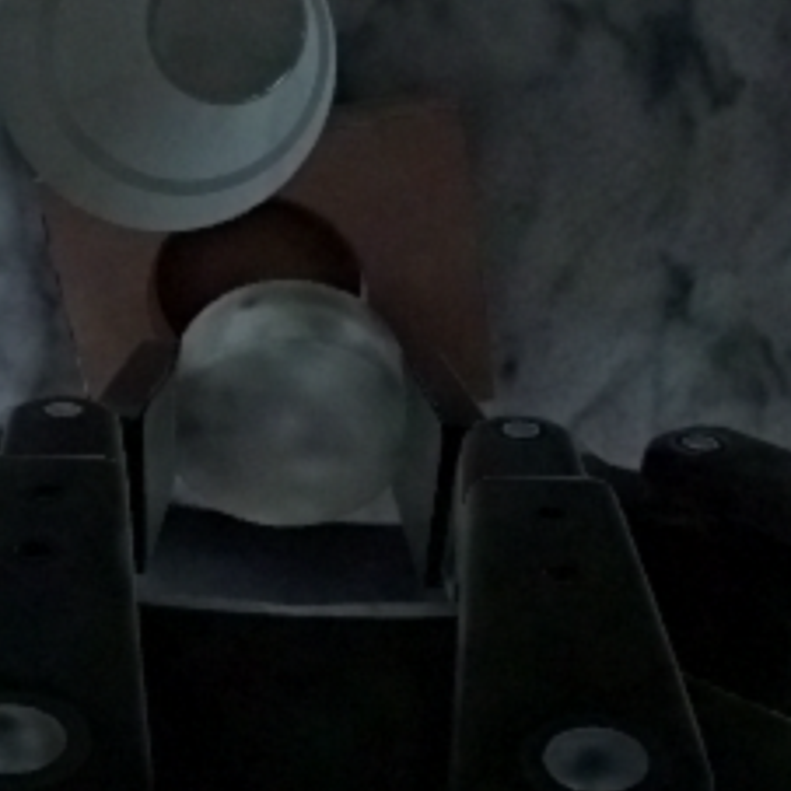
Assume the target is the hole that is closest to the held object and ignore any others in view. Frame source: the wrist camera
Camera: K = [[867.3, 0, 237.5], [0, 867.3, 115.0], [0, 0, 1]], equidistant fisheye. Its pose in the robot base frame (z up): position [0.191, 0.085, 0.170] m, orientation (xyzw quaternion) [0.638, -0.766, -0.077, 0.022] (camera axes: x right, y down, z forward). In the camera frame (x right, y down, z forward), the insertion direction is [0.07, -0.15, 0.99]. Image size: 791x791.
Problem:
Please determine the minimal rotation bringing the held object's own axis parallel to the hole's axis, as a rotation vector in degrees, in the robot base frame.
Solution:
[3, 10, 0]

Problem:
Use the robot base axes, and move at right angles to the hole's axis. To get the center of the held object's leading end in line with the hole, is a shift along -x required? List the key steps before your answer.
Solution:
Move right ≈ -6.4 mm, along [-0.24, -0.97, 0.00]
Move to the far side ≈ -8.3 mm, along [-0.97, 0.24, 0.00]
x: -6.4 × -0.24 + -8.3 × -0.97 = 9.6 mm
Final answer: No

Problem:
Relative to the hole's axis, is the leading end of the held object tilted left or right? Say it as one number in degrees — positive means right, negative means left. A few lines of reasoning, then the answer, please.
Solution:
Leading end at (288, 377)
10 mm back along its center line: (287, 416)
If it were straight, that would be at (288, 406)
The difference has a component of 0.1 px left
At about 6.7 px/mm, that's 0.1 / 6.7 = 0.0 mm
Its tail end leans asin(0.0 / 10) = 0° that way
Final answer: 0

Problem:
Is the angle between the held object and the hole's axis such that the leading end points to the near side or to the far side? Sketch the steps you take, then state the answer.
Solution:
Leading end at (288, 377)
10 mm back along its center line: (287, 416)
If it were straight, that would be at (288, 406)
The difference has a component of 10.6 px to the far side
At about 5.82 px/mm, that's 10.6 / 5.82 = 1.8 mm
Its tail end leans asin(1.8 / 10) = 10° that way, so its leading end points to the near side
Final answer: Near side

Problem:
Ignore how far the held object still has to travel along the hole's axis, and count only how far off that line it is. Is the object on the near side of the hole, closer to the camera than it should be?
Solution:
No

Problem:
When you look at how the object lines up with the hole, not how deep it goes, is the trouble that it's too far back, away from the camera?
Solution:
Yes

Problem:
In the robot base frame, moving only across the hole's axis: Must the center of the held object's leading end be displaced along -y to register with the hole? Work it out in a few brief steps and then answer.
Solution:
Move right ≈ -6.4 mm, along [-0.24, -0.97, 0.00]
Move to the far side ≈ -8.3 mm, along [-0.97, 0.24, 0.00]
y: -6.4 × -0.97 + -8.3 × 0.24 = 4.2 mm
Final answer: No
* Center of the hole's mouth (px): (255, 301)
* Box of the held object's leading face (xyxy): [175, 279, 403, 461]
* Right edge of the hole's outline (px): (365, 308)
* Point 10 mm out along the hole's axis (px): (252, 324)
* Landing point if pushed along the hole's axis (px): (289, 348)
